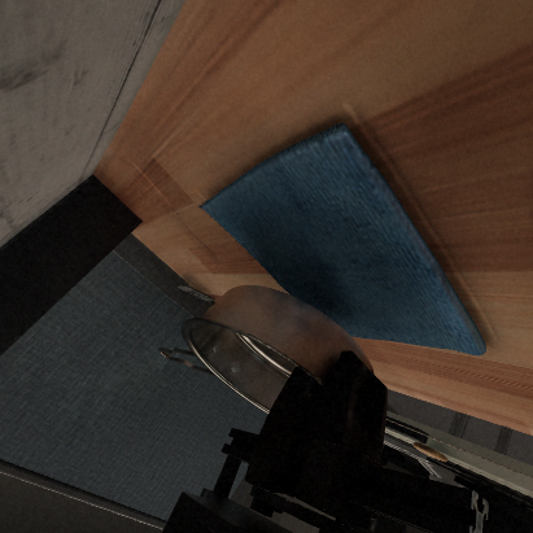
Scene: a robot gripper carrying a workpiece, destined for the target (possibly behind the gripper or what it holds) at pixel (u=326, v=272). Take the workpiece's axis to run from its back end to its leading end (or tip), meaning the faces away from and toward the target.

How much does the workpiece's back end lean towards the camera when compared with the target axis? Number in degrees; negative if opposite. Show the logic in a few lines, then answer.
If it were straight, the workpiece would be seen about 75° from end-on
It's seen about 66° from end-on
Its back end leans 75 - 66 = 9° nearer to the camera, so its leading end points further from the camera
Answer: 9
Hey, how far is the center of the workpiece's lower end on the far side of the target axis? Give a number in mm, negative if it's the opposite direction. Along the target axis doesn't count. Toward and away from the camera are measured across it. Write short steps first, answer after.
Leading end at x=296, y=343, target at x=326, y=272
Gap along the axis ≈ 28.5 mm
Pushed straight on, it lands at x=322, y=301
Its miss has a component of 26.4 px further from the camera
Scale that way ≈ 0.85 px/mm
Offset = 26.4 / 0.85 = 31.1 mm
Answer: 31.1
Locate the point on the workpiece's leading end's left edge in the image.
x=228, y=298
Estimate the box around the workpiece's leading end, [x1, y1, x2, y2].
[228, 282, 374, 391]
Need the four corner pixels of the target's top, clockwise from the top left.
x=198, y=206, x=332, y=110, x=488, y=357, x=324, y=334
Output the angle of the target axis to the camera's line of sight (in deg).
61
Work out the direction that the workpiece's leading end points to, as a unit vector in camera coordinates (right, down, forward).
[0.49, -0.70, 0.52]
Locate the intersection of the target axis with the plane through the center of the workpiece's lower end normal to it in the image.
x=294, y=319
